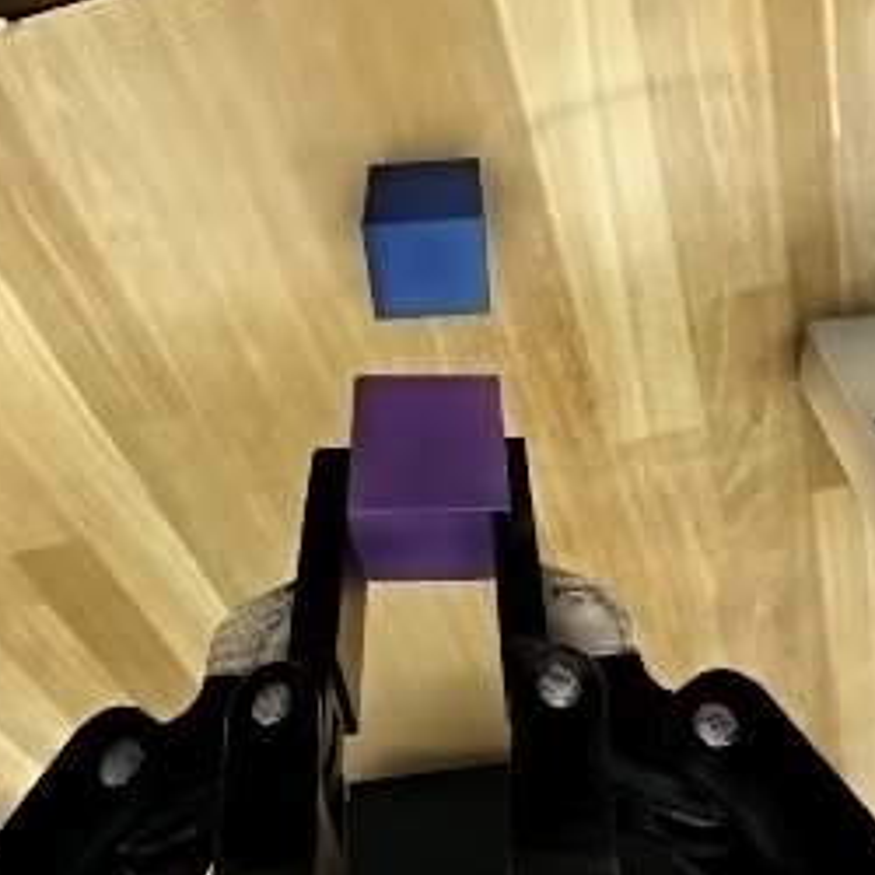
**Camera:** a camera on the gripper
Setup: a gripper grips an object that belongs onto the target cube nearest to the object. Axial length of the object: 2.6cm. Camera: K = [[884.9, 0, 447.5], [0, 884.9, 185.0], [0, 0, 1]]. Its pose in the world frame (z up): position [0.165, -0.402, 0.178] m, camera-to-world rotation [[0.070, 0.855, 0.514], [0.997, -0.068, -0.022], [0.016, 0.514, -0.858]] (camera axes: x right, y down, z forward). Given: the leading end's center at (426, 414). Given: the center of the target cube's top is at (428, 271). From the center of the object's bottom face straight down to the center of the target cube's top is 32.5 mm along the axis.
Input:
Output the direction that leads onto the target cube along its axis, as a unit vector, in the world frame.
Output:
[0.00, 0.00, -1.00]
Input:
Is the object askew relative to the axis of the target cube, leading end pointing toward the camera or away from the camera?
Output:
toward
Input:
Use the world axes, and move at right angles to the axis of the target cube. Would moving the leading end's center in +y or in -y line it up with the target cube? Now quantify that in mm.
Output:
+y, 1 mm
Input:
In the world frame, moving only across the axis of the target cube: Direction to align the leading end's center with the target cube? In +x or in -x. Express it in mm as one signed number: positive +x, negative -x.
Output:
-9
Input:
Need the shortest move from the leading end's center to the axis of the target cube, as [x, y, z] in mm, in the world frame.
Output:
[-8.6, 1.0, 0.0]
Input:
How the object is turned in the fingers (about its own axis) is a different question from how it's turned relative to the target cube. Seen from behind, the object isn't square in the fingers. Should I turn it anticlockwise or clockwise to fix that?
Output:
anticlockwise
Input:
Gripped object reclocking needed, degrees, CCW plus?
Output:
+6°
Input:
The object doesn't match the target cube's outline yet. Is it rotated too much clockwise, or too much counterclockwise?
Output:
It's rotated too much clockwise.
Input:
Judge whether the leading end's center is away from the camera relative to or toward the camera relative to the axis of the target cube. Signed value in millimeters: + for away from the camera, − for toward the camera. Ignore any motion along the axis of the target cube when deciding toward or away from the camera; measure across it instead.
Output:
9
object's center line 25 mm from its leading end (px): (427, 546)
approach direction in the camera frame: [-0.02, -0.51, 0.86]
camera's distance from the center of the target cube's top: 18.8 cm
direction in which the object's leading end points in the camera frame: [-0.03, -0.68, 0.73]
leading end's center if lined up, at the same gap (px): (427, 379)
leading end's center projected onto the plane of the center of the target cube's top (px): (426, 303)
